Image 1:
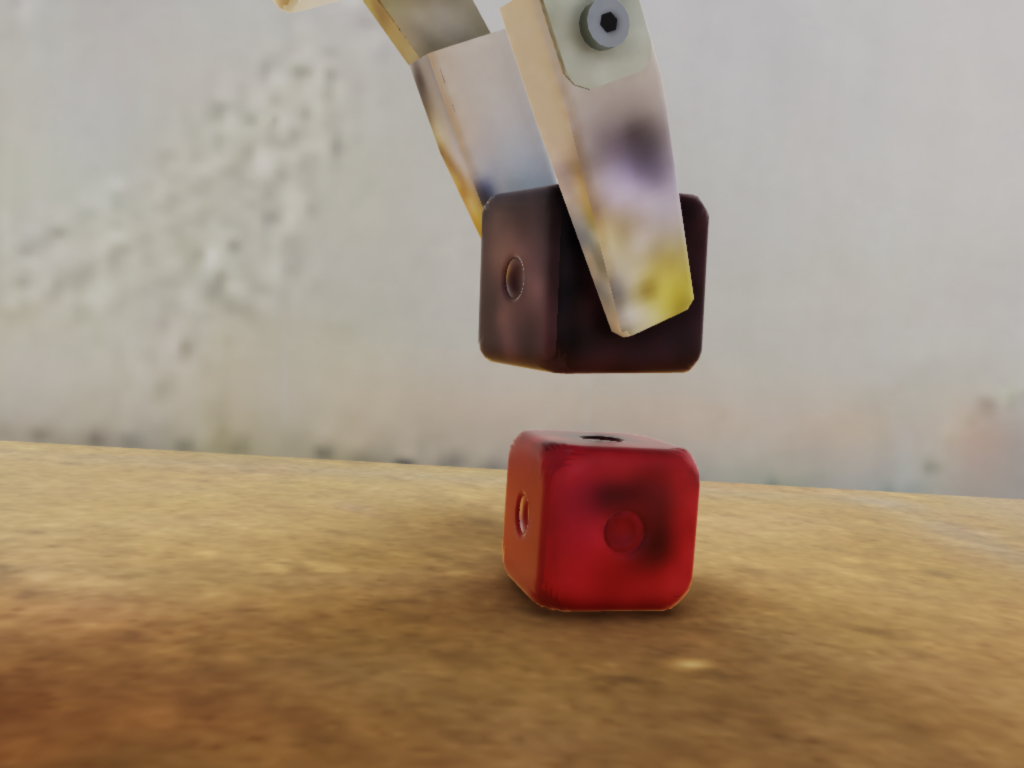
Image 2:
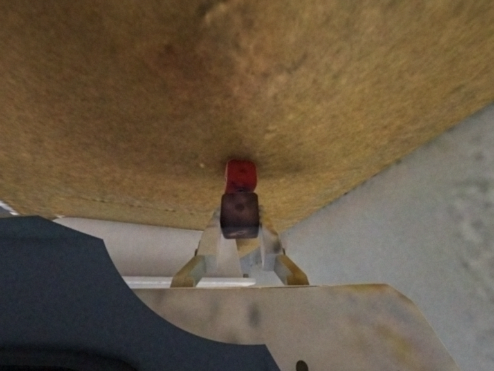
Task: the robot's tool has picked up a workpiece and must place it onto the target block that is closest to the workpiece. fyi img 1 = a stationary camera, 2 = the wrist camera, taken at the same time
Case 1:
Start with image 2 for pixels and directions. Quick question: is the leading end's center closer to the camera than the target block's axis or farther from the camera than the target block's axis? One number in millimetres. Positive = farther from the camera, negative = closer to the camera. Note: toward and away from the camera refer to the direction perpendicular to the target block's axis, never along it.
-5
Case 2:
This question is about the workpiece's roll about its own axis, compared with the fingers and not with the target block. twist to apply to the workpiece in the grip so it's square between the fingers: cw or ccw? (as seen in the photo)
cw
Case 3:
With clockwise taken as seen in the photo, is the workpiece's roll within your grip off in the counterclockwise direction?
Yes
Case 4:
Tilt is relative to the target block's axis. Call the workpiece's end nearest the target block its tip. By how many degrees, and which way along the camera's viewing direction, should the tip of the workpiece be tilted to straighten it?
2.7° toward the camera
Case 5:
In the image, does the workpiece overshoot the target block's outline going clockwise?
No.
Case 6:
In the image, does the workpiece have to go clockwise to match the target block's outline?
Yes.
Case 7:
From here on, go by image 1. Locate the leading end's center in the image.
(585,367)
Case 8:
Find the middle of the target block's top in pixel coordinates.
(602,438)
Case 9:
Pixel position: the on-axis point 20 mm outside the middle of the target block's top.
(608,344)
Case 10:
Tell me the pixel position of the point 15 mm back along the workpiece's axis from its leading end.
(588,295)
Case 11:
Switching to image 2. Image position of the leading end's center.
(240,200)
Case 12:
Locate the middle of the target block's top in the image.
(240,191)
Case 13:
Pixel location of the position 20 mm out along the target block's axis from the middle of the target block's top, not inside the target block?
(240,207)
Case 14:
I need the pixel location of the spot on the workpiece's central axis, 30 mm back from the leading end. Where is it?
(240,227)
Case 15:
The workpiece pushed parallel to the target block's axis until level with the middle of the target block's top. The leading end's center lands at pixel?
(240,188)
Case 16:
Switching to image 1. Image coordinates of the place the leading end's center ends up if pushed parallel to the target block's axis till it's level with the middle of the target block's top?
(580,438)
